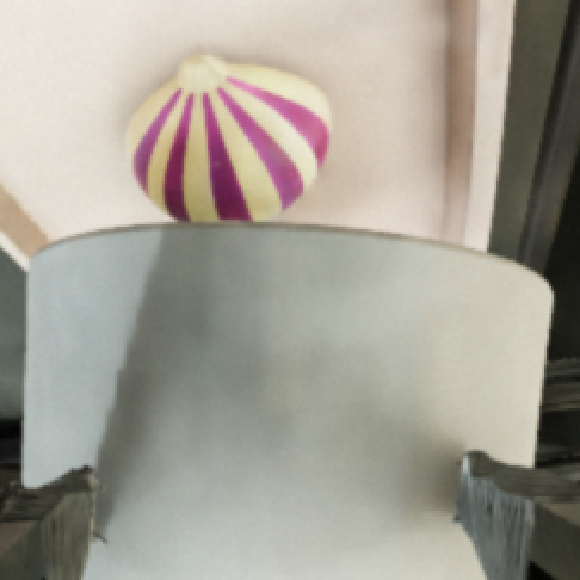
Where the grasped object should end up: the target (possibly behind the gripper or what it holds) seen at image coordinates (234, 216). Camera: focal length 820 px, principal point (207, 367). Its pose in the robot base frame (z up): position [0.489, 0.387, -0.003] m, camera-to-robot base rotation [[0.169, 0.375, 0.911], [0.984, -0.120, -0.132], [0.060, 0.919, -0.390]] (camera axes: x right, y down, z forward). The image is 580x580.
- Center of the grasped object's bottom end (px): (282, 289)
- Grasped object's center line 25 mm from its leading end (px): (276, 389)
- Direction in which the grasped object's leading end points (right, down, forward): [0.08, -0.99, 0.12]
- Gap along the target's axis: 23.1 mm
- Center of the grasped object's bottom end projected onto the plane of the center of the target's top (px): (274, 211)

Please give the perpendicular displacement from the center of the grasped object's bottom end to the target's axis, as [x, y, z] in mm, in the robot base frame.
[-0.6, -10.5, 0.0]

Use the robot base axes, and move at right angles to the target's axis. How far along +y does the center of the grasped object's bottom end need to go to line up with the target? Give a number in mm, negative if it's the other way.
-10.5

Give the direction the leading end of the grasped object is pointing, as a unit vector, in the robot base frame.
[-0.25, 0.18, -0.95]

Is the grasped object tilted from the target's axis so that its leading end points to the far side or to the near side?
Near side

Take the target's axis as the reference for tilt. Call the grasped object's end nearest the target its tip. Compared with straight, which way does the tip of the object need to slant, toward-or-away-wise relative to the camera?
Away from the camera

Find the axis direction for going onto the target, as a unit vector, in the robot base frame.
[0.00, 0.00, -1.00]

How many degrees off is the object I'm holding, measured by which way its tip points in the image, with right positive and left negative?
9°

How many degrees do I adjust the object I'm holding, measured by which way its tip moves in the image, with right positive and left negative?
-9°
